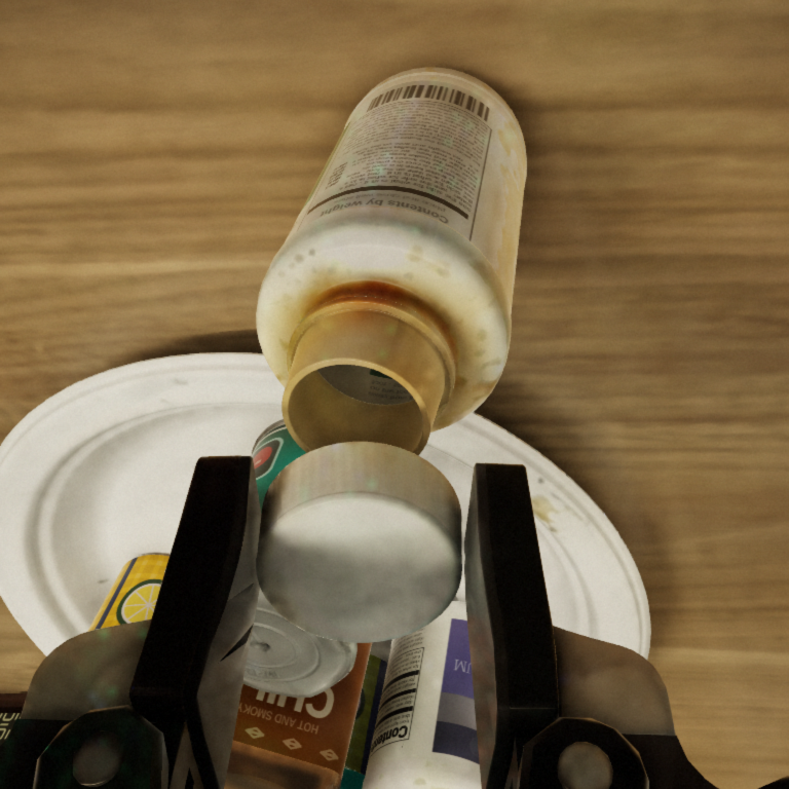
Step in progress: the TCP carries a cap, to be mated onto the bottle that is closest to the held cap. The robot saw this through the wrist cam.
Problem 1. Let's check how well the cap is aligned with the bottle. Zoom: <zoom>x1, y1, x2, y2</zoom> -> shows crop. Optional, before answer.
<zoom>90, 310, 480, 700</zoom>
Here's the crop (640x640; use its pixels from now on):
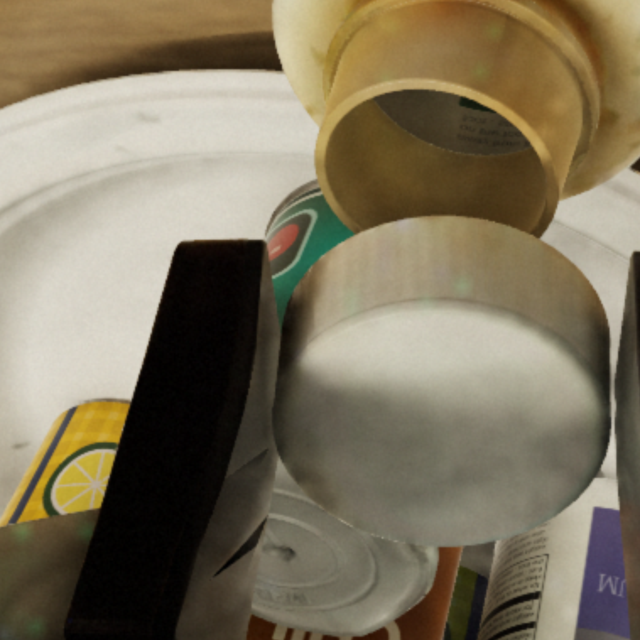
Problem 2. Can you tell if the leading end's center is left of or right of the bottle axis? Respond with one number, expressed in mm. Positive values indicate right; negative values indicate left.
4.9
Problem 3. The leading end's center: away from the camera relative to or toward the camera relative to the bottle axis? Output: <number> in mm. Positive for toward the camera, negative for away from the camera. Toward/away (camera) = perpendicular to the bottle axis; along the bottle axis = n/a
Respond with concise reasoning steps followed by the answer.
Leading end at [446, 342], bottle at [435, 180]
Gap along the axis ≈ 12.2 mm
Pushed straight on, it lands at [472, 246]
Its miss has a component of 52.5 px away from the camera
Scale that way ≈ 8.1 px/mm
Offset = 52.5 / 8.1 = 6.5 mm
Answer: -6.5
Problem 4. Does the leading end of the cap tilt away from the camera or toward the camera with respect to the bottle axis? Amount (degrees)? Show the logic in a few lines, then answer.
If it were straight, the cap would be seen about 48° from end-on
It's seen about 41° from end-on
Its rear end leans 48 - 41 = 7° toward the camera, so its leading end points away from the camera
Answer: 7° away
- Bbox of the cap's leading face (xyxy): [283, 209, 610, 459]
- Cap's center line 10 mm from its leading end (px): [442, 425]
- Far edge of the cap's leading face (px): [414, 457]
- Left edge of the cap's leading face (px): [284, 311]
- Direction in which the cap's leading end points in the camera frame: [0.00, -0.54, 0.84]
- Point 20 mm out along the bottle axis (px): [383, 344]
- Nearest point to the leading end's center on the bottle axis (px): [405, 275]
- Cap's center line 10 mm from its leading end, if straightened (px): [422, 433]
